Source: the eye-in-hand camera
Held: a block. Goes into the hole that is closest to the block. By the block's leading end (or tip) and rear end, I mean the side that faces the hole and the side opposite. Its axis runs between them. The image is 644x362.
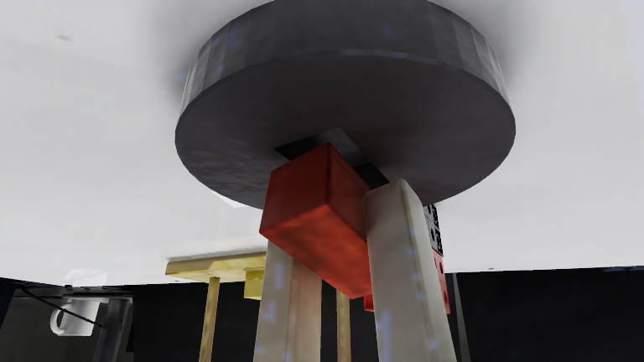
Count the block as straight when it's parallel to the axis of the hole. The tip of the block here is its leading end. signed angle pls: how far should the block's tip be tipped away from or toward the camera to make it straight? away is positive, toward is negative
-18°

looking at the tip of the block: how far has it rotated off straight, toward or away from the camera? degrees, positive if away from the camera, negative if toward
+18°

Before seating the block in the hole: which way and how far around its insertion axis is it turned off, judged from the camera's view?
counterclockwise 5°

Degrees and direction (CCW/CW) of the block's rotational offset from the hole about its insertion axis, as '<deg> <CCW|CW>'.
5 CCW
